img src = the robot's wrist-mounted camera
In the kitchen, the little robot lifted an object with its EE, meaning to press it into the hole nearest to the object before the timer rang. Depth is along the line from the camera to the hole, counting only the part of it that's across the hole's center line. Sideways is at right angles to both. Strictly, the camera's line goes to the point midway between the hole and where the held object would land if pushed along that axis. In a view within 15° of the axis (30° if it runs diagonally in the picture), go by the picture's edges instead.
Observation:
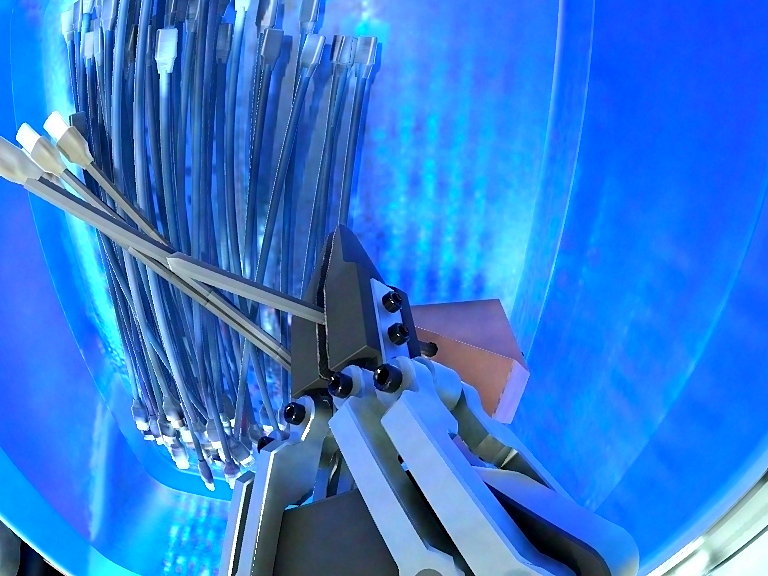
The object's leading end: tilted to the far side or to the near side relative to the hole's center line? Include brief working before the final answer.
If it were straight, the object would be seen about 26° from end-on
It's seen about 38° from end-on
Its tail end leans 38 - 26 = 12° to the far side, so its leading end points to the near side
Final answer: near side
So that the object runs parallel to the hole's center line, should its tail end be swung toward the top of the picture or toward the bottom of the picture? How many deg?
6° up
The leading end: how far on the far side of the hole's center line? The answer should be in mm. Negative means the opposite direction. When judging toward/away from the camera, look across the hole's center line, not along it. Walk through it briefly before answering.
Leading end at (424, 348), hole at (430, 349)
Gap along the axis ≈ 0.3 mm
Pushed straight in, it lands at (425, 348)
Its miss has a component of 5.0 px to the far side
Scale that way ≈ 2.64 px/mm
Offset = 5.0 / 2.64 = 1.9 mm
Final answer: +1.9
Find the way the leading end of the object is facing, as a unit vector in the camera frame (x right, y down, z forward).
[0.66, 0.30, 0.69]
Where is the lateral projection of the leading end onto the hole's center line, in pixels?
(430, 349)
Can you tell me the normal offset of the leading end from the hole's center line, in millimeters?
2.0
